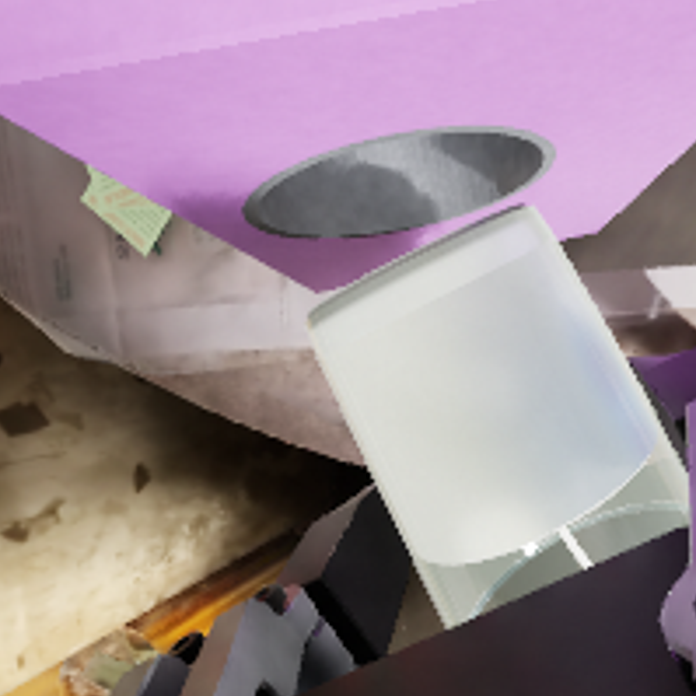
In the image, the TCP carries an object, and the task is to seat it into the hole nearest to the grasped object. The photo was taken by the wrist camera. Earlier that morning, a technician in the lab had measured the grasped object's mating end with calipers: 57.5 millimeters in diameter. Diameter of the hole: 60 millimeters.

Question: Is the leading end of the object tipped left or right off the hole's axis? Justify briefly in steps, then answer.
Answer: Leading end at [417, 259]
50 mm back along its center line: [524, 462]
If it were straight, that would be at [474, 489]
The difference has a component of 55.3 px right
At about 4.55 px/mm, that's 55.3 / 4.55 = 12.2 mm
Its back end leans asin(12.2 / 50) = 14° that way, so its leading end points left
Answer: Left
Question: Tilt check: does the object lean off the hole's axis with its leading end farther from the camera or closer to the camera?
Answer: Closer
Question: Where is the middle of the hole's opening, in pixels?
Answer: [406, 193]
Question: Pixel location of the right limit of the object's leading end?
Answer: [529, 202]
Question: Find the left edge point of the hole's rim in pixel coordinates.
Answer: [263, 222]
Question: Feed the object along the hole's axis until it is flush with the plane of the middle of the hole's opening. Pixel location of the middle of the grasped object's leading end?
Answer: [400, 189]
